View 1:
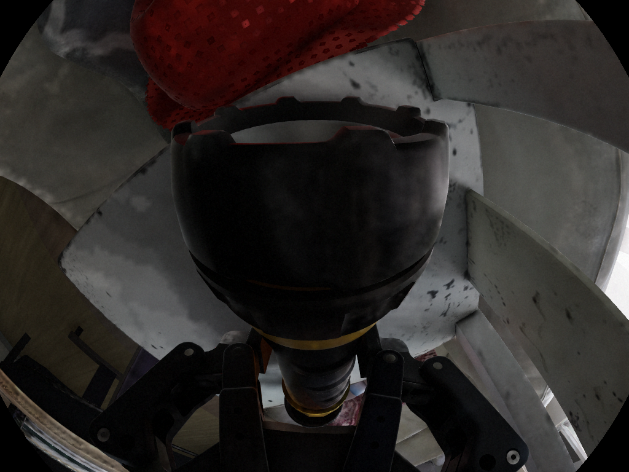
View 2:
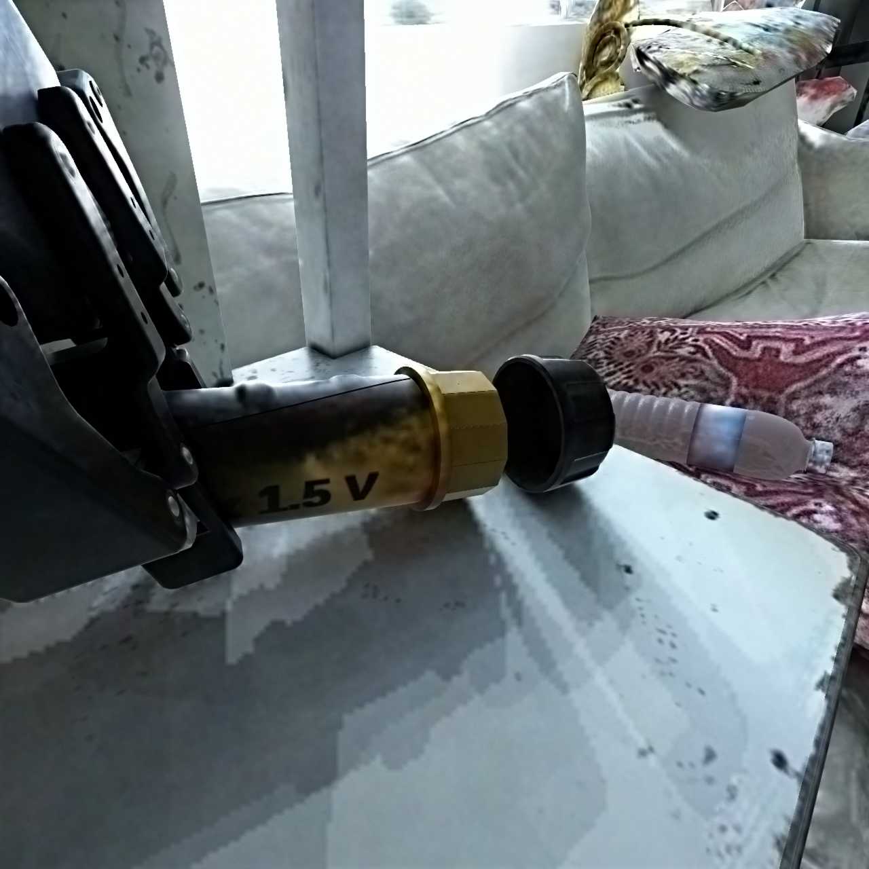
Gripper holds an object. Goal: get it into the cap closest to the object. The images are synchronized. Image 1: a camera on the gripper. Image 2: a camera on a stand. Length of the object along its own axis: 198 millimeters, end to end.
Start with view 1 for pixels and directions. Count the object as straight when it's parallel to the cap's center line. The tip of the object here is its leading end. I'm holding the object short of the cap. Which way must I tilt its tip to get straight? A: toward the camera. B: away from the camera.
A
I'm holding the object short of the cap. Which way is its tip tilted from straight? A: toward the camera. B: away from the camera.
B
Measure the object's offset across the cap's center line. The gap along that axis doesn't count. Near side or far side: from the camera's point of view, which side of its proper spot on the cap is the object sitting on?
Far side
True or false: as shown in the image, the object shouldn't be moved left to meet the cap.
False
